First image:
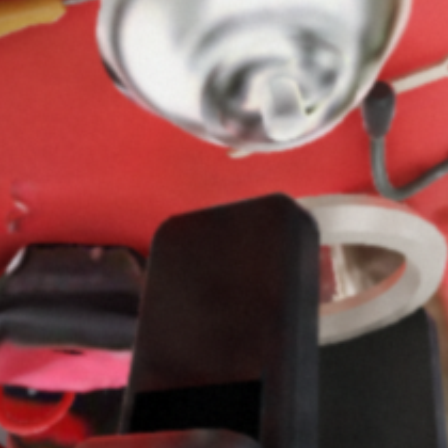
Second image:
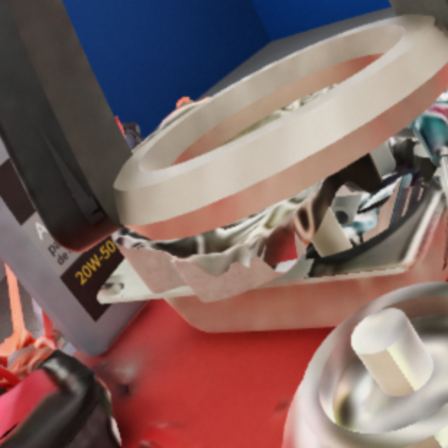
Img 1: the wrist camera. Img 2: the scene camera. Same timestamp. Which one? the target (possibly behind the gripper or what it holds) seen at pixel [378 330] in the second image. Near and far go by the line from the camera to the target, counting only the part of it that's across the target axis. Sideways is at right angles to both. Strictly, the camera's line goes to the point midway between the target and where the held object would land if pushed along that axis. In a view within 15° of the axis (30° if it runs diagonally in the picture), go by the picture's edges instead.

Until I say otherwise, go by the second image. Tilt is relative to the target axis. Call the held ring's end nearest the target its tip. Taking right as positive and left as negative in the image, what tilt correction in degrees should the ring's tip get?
2°
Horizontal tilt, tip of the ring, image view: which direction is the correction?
Right
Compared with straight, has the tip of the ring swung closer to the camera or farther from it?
closer
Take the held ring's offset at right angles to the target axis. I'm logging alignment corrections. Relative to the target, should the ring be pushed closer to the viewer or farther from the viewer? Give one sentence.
It should be pushed closer to the viewer.
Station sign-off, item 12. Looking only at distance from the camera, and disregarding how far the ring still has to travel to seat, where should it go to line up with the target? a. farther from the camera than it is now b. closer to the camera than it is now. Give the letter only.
b
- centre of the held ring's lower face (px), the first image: [310, 262]
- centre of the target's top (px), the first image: [287, 126]
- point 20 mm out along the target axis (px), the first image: [312, 222]
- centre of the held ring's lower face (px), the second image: [290, 135]
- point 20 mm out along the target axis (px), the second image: [302, 206]
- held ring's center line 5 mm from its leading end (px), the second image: [270, 94]
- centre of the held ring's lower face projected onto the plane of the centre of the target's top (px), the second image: [393, 315]
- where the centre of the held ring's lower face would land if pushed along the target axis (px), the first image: [274, 122]
